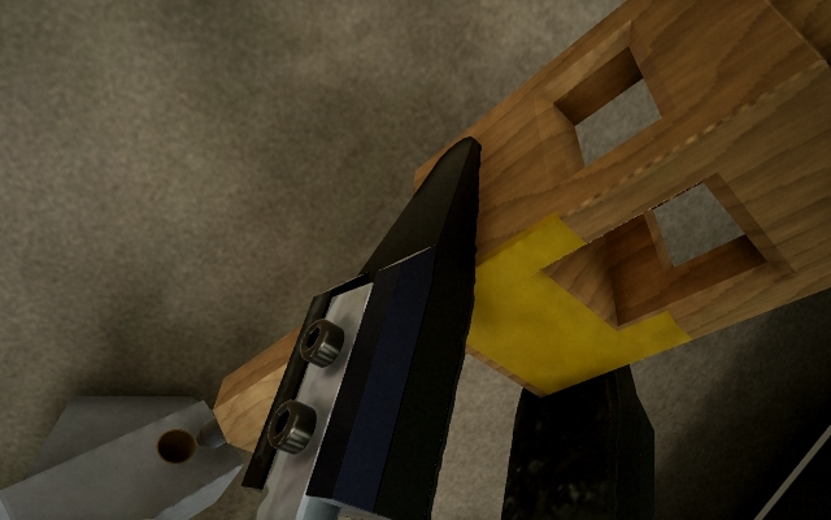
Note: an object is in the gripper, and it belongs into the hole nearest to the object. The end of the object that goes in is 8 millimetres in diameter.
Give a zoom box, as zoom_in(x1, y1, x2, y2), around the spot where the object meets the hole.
zoom_in(130, 340, 280, 490)
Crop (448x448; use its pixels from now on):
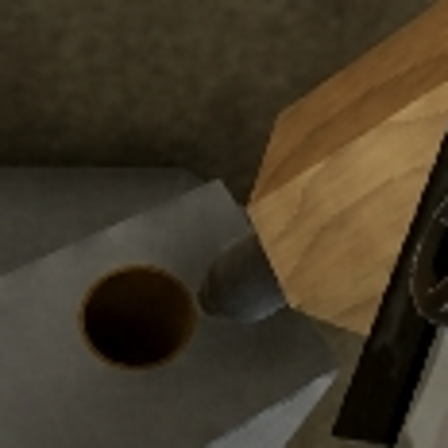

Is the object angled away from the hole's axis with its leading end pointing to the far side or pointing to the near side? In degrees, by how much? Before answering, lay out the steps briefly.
Leading end at [217, 297]
30 mm back along its center line: [368, 208]
If it were straight, that would be at [318, 136]
The difference has a component of 33.3 px to the near side
At about 9.5 px/mm, that's 33.3 / 9.5 = 3.5 mm
Its rear end leans asin(3.5 / 30) = 7° that way, so its leading end points to the far side
Final answer: 7° to the far side

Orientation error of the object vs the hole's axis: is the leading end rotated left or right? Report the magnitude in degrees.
14° left

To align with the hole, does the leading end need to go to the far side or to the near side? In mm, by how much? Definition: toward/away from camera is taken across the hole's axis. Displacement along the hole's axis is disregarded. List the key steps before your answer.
Leading end at [217, 297], hole at [138, 316]
Gap along the axis ≈ 2.4 mm
Pushed straight in, it lands at [210, 308]
Its miss has a component of 38.9 px to the far side
Scale that way ≈ 9.65 px/mm
Offset = 38.9 / 9.65 = 4.0 mm
Final answer: 4.0 mm to the near side

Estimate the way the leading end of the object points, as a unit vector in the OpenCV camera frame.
[-0.69, 0.46, 0.56]

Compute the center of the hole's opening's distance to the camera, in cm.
18.0 cm

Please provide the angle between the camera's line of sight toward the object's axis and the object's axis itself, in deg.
28

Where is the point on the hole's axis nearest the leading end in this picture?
[145, 304]
